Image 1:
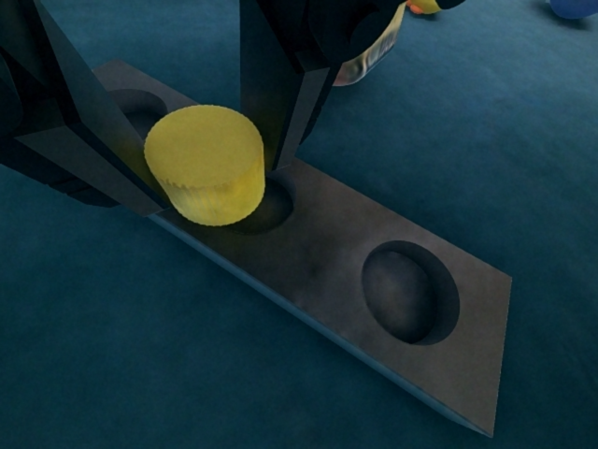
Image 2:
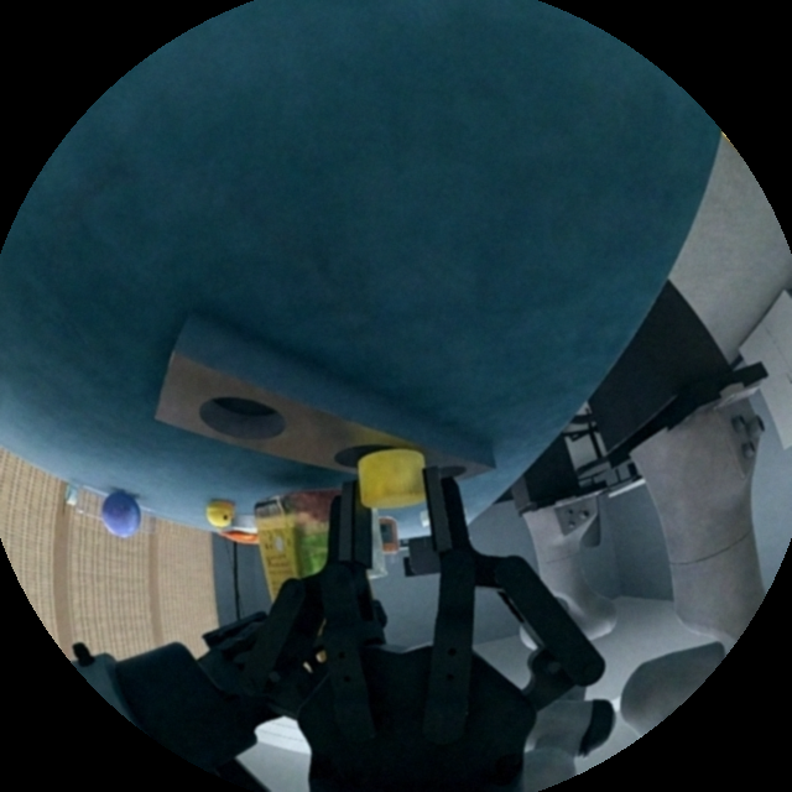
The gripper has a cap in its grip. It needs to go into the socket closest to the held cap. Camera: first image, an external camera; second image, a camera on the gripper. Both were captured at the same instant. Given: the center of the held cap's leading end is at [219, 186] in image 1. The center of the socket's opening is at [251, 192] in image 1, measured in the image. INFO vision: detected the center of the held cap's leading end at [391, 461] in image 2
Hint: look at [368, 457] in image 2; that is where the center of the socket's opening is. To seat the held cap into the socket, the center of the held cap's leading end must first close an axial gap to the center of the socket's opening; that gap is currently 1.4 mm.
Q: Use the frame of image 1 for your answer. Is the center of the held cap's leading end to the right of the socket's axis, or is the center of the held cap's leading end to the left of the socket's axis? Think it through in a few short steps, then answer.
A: Leading end at [219, 186], socket at [251, 192]
Gap along the axis ≈ 1.4 mm
Pushed straight in, it lands at [220, 188]
Its miss has a component of 29.8 px to the left
Scale that way ≈ 3.02 px/mm
Offset = 29.8 / 3.02 = 9.9 mm
Final answer: Left
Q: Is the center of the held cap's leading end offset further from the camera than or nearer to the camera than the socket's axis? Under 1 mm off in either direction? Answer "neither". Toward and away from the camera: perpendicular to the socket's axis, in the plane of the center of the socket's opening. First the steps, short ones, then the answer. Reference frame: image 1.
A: Image 1: leading end at [219, 186], socket at [251, 192]
Image 2: leading end at [391, 461], socket at [368, 457]
Let g be the gap along the axis, d the offset away from image 1's camera, and s the offset to the right in image 1
s ≈ -9.9 mm
In image 1 it looks 2.8 mm out along the axis: 0.57 g + 0.82 d + 0.09 s = 2.8
In image 2 it looks 2.3 mm out along the axis: 0.94 g + 0.33 d + 0.02 s = 2.3
Solving: g = 1.4 mm, d = 3.5 mm
Final answer: Further
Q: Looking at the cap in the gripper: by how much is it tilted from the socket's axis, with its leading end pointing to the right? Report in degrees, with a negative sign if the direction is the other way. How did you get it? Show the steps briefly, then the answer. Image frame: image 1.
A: Leading end at [219, 186]
10 mm back along its center line: [213, 165]
If it were straight, that would be at [213, 165]
The difference has a component of 0.1 px to the left
At about 3.56 px/mm, that's 0.1 / 3.56 = 0.0 mm
Its rear end leans asin(0.0 / 10) = 0° that way
Final answer: 0
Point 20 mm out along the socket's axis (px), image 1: [246, 148]
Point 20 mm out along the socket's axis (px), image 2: [372, 501]
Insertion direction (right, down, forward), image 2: [-0.11, -0.85, 0.52]
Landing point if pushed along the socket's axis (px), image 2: [390, 458]
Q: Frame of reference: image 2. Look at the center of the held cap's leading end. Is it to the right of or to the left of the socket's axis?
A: Right
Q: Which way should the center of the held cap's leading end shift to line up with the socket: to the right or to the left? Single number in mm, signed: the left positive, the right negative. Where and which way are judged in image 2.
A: 9.9
